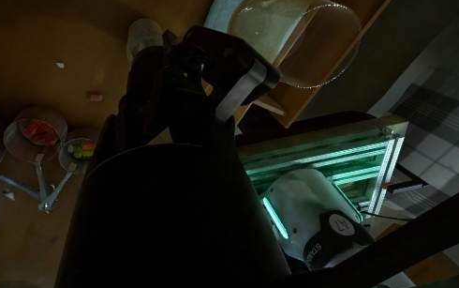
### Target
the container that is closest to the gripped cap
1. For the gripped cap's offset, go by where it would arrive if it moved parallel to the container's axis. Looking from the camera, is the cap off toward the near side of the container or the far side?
Far side
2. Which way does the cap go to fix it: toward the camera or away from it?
Toward the camera, 7.3 mm.
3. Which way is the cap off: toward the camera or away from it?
Away from the camera, 7.3 mm.
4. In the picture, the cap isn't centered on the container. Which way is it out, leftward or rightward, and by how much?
Rightward, 3.9 mm
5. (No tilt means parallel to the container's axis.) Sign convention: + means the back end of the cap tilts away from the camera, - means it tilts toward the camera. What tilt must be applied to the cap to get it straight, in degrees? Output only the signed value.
-9
